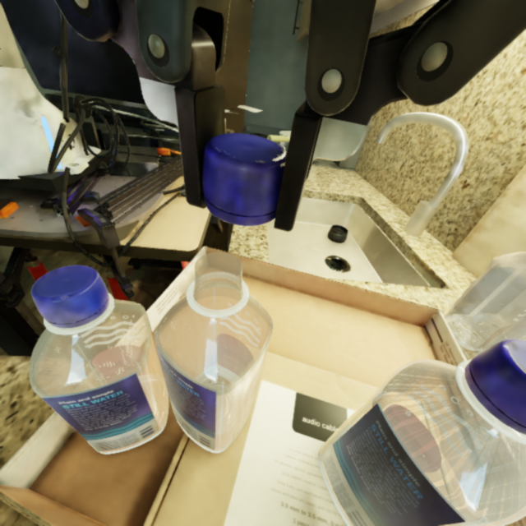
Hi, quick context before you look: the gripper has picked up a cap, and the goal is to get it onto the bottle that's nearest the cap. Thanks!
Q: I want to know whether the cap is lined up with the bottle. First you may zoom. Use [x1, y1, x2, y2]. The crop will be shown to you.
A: [70, 60, 330, 320]
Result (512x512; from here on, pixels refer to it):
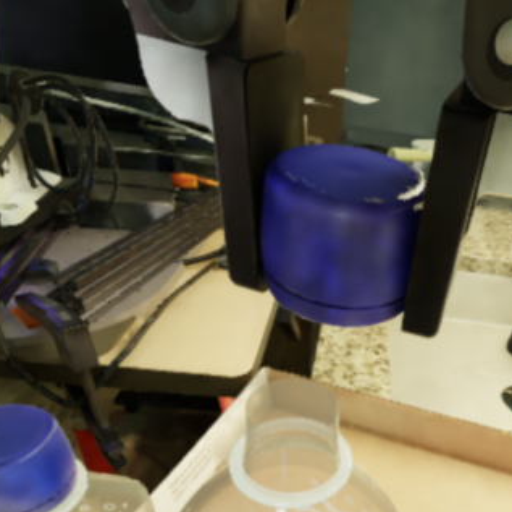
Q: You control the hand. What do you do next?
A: Tilt the cap's upper end 9° farther from the camera, pivoting on its leading end. Move the cap 9 mm left and 3 mm farther from the camera. Then push it straight on.
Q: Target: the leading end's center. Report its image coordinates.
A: [340, 284]
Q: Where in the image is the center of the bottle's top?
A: [293, 405]
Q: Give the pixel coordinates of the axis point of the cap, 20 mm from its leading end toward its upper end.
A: [351, 181]
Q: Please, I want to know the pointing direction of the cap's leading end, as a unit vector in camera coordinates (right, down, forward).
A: [-0.15, 0.68, 0.71]
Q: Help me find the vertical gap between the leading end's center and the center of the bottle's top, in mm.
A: 34 mm
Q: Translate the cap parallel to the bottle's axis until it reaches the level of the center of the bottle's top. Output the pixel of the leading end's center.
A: [329, 413]
